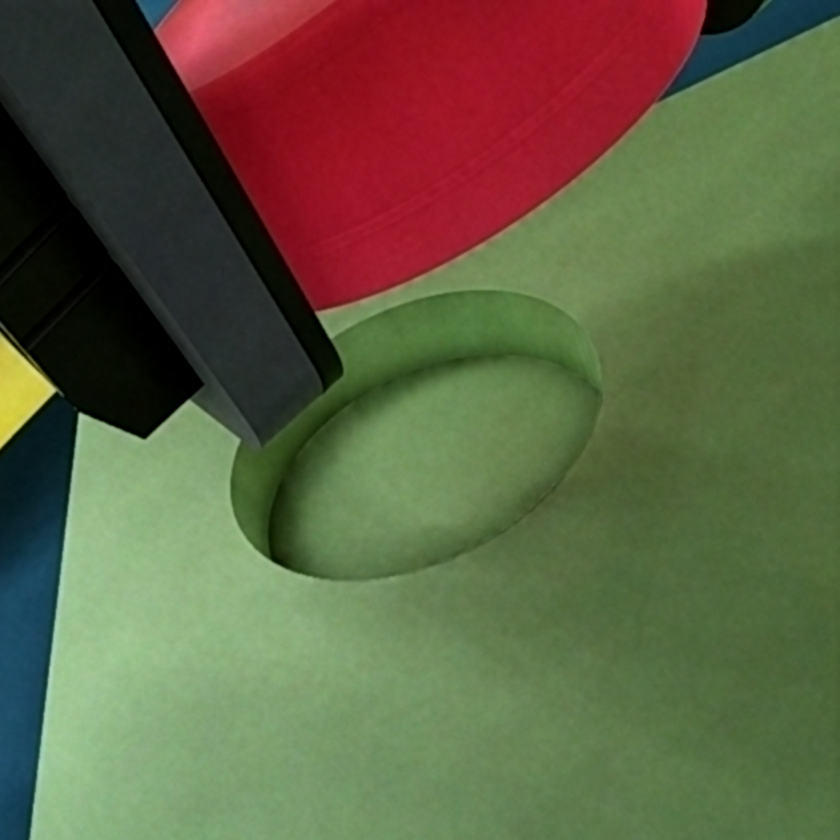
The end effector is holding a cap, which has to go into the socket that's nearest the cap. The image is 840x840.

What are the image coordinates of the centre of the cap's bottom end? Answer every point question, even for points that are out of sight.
[424, 145]
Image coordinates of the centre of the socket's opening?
[393, 429]
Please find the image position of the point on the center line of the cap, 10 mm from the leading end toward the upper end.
[356, 8]
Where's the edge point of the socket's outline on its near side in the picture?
[447, 560]
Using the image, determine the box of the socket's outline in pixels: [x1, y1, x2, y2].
[230, 290, 601, 579]
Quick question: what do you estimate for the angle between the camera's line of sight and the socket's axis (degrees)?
45°
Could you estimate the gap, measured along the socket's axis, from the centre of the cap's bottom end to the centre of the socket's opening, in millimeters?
26.3 mm
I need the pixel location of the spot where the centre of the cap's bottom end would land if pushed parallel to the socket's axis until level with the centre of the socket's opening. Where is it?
[526, 400]
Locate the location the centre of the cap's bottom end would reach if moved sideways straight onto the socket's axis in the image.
[271, 208]
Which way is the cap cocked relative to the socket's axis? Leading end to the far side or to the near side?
near side
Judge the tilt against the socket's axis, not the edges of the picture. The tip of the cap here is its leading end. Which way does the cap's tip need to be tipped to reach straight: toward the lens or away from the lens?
Away from the lens, by 8°.
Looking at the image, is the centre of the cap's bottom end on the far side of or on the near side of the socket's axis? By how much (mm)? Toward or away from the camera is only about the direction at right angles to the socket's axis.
near side, 3.8 mm
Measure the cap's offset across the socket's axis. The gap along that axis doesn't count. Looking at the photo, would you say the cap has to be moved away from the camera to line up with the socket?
Yes
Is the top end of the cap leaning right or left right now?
Left
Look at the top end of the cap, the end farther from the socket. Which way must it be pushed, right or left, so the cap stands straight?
Right
